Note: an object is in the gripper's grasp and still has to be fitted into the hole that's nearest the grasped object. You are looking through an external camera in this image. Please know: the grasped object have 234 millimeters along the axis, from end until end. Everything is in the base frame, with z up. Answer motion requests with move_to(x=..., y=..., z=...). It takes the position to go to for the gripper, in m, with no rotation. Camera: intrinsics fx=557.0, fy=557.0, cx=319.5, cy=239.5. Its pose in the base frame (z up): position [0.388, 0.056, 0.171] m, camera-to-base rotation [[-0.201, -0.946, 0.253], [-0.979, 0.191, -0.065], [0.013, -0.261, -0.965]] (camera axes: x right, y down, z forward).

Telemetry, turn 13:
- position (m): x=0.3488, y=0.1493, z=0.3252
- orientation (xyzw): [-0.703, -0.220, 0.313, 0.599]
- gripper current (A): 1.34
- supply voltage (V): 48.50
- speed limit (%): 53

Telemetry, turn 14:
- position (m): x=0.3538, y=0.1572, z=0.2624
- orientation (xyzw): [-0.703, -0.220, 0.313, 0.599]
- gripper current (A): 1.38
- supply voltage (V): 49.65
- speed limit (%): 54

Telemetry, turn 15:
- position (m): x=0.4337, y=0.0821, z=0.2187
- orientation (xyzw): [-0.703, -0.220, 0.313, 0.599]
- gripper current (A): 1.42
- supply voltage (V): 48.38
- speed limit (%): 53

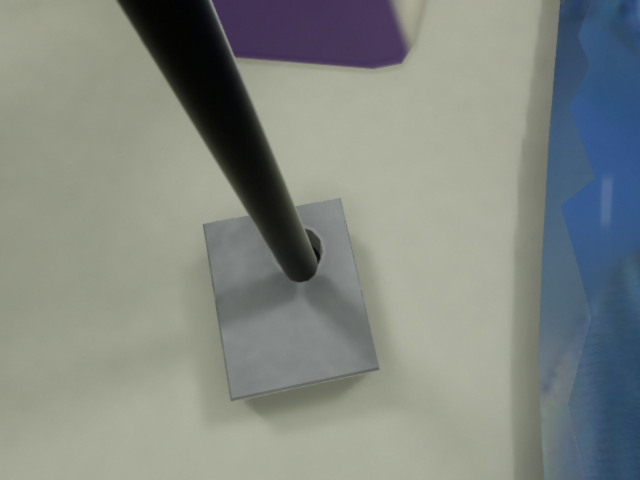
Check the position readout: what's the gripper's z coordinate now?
0.2187
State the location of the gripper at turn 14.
x=0.3538, y=0.1572, z=0.2624
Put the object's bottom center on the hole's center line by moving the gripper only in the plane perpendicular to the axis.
move_to(x=0.4405, y=0.0817, z=0.2187)
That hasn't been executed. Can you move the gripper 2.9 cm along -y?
move_to(x=0.4337, y=0.0531, z=0.2187)
